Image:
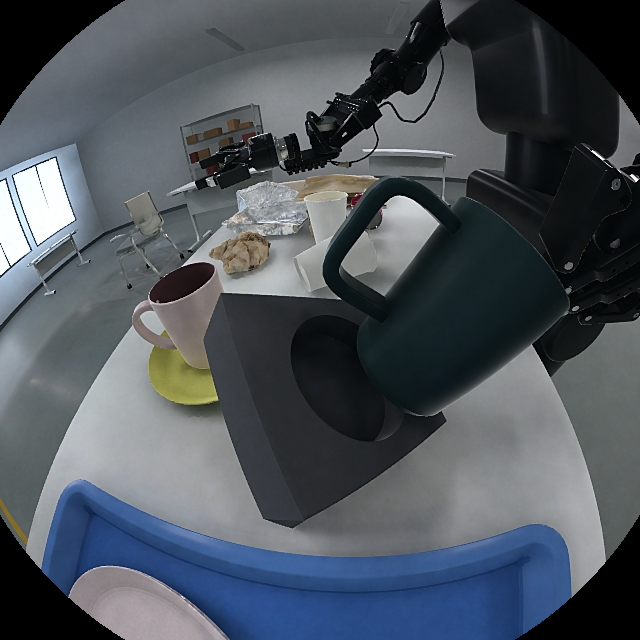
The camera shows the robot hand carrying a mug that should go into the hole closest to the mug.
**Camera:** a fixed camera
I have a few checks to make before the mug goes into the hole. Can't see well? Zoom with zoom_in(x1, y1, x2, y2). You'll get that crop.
zoom_in(270, 130, 640, 500)
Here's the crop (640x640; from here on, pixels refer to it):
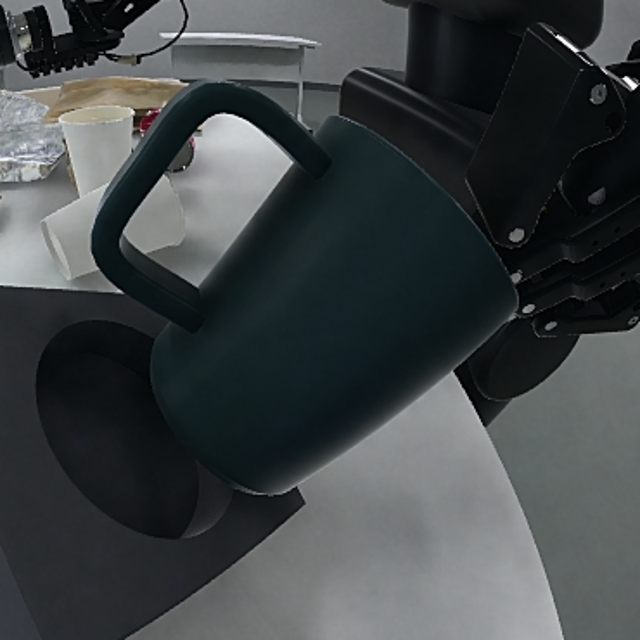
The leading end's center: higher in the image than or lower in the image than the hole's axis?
lower
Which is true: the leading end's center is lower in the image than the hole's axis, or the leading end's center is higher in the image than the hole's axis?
lower
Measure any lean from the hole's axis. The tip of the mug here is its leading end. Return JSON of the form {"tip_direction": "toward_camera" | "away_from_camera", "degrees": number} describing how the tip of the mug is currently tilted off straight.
{"tip_direction": "toward_camera", "degrees": 4}
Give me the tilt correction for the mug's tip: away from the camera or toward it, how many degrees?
Away from the camera, 4°
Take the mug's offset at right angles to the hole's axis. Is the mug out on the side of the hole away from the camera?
Yes
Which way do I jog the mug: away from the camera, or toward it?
toward
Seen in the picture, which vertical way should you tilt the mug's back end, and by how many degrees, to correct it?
Down, 4°
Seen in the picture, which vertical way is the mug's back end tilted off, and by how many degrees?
Up, 4°
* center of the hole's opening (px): (148, 418)
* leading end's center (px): (223, 413)
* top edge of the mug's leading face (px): (163, 342)
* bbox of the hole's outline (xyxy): [36, 320, 235, 538]
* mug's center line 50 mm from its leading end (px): (322, 321)
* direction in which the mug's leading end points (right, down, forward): [-0.52, 0.67, 0.53]
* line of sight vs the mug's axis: 62 degrees
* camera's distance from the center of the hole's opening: 14.5 cm
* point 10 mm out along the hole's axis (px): (168, 403)
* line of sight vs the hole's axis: 51 degrees
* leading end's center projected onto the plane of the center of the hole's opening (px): (215, 419)
